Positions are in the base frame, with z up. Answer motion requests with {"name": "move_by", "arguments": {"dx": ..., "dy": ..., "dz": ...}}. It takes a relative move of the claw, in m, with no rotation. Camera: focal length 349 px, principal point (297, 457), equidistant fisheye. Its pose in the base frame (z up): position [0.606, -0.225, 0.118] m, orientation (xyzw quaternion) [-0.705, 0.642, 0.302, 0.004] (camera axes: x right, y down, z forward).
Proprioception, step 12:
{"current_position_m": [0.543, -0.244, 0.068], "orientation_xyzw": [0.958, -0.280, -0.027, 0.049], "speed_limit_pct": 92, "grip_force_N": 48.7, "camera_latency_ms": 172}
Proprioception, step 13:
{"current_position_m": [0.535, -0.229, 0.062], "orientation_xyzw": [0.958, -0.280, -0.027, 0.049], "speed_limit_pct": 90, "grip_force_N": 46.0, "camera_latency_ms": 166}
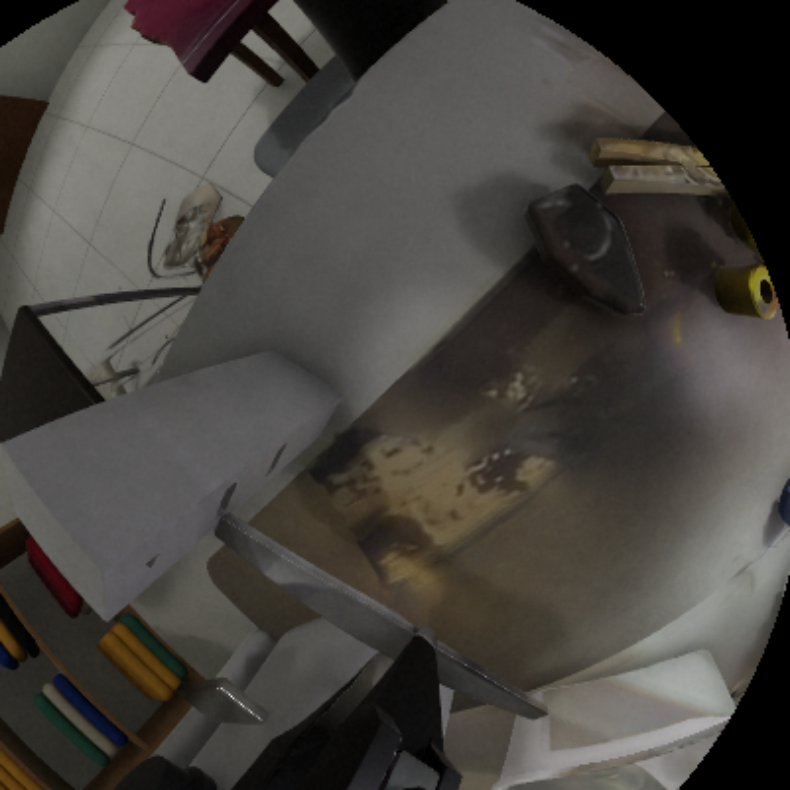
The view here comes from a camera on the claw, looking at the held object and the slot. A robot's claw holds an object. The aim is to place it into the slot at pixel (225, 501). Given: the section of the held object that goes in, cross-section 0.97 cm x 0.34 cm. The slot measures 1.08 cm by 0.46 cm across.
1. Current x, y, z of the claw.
[0.535, -0.229, 0.062]
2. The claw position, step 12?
[0.543, -0.244, 0.068]
